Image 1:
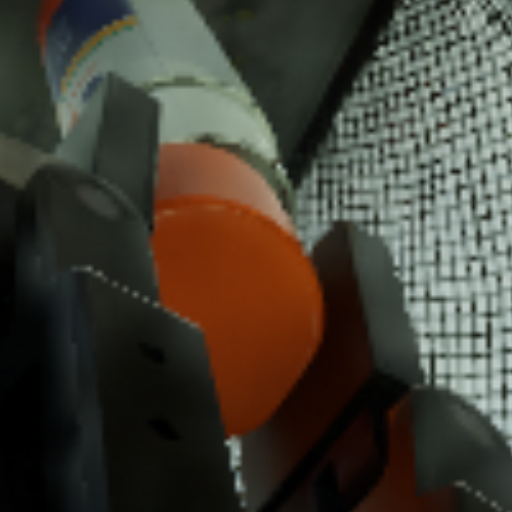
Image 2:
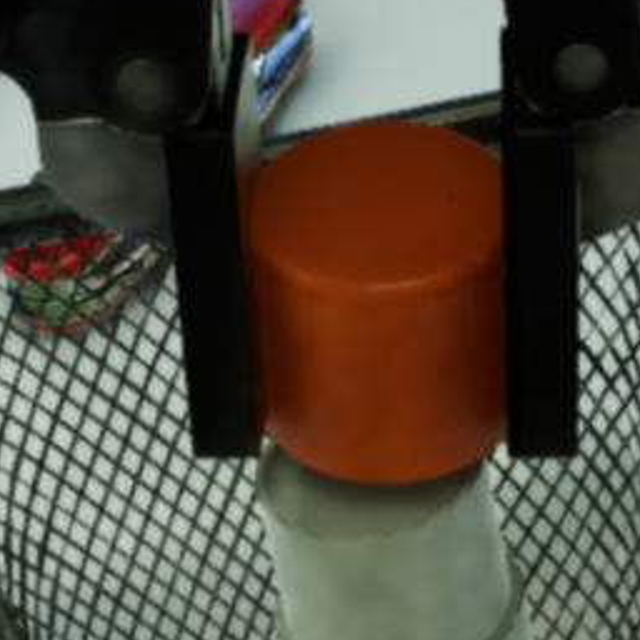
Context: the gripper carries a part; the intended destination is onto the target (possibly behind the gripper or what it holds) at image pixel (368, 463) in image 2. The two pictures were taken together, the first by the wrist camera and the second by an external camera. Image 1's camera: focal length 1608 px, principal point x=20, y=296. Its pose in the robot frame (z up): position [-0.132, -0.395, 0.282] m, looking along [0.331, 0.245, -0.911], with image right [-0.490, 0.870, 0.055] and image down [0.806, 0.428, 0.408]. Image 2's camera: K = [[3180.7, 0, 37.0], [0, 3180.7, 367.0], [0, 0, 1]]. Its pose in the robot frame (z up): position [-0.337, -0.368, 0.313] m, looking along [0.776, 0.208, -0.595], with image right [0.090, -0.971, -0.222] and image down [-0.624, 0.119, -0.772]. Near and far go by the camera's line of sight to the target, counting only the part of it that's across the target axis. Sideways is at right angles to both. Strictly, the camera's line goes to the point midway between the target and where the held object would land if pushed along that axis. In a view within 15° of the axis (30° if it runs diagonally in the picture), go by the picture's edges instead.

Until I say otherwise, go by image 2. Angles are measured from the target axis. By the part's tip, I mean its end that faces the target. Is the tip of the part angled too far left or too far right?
Too far left
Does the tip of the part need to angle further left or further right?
Further right
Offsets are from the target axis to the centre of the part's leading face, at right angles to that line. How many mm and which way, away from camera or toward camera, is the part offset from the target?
2 mm away from the camera.
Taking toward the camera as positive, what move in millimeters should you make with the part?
2 mm
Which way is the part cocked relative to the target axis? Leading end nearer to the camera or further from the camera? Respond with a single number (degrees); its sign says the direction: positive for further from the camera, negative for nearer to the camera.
4.1
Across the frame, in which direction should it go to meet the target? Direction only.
left
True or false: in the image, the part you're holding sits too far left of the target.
False
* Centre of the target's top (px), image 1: x=201, y=228
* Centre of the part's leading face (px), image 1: x=173, y=256
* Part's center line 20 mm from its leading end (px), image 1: x=188, y=311
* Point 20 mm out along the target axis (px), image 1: x=230, y=296
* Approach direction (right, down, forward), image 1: [-0.06, -0.41, 0.91]
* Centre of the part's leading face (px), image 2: x=391, y=391
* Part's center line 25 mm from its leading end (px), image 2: x=379, y=201
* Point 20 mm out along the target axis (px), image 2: x=336, y=311
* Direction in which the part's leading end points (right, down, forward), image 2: [0.12, 0.74, 0.66]
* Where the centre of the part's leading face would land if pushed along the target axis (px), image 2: x=402, y=443
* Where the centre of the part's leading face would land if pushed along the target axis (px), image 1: x=165, y=234
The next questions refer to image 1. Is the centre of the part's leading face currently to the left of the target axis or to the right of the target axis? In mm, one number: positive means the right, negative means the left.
-4
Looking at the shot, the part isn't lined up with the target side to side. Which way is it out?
Left
